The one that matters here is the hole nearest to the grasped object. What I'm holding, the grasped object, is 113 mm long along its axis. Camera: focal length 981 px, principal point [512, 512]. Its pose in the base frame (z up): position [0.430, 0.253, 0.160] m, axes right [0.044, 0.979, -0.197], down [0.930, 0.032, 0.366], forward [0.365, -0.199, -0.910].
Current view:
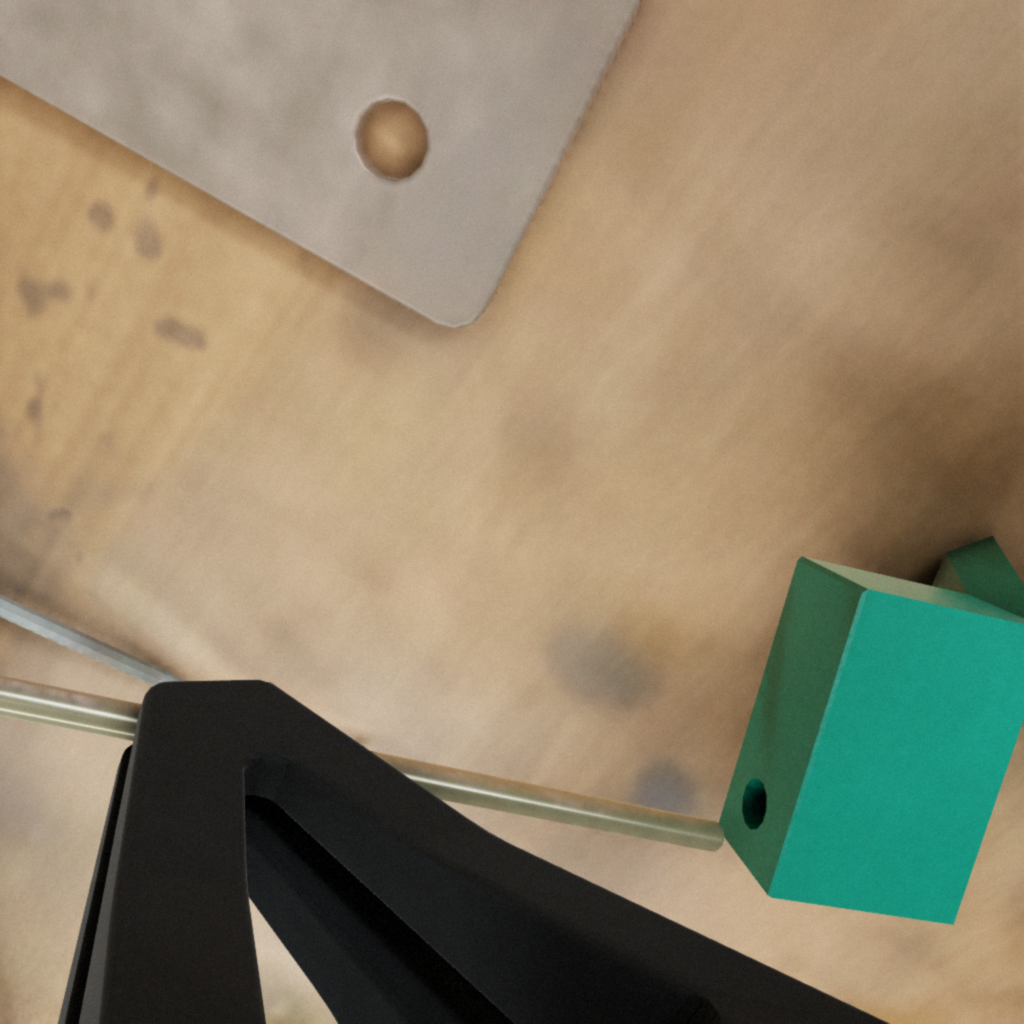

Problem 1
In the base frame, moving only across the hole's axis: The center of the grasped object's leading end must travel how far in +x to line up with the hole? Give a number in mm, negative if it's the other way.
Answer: -3
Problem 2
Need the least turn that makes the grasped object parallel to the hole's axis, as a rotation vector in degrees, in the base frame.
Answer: [7, 0, 7]
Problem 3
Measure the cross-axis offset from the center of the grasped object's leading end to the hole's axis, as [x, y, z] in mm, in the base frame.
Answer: [-2.9, -0.6, -4.9]
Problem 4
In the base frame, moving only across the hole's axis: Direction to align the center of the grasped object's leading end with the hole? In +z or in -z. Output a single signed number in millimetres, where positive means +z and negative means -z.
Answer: -5
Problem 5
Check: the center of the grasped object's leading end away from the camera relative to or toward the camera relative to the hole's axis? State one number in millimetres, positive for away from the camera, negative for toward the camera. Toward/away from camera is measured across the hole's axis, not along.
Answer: -2
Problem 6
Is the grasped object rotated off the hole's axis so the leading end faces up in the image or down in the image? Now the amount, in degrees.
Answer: down, 2°
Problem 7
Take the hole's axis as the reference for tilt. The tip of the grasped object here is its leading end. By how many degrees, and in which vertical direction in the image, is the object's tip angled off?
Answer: 2° down
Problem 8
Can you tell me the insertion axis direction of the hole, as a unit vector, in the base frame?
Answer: [0.32, 0.90, -0.30]
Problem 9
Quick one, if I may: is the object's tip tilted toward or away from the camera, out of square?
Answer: Away
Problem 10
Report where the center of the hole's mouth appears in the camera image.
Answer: [754, 803]
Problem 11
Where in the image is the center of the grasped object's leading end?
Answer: [716, 837]
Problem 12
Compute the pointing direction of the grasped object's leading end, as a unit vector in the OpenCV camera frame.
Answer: [0.89, 0.28, 0.35]
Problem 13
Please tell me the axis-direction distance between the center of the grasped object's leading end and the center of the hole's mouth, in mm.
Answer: 6 mm
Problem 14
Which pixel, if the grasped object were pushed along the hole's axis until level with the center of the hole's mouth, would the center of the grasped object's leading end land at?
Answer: [758, 843]
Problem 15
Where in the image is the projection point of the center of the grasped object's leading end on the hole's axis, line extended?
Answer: [713, 796]
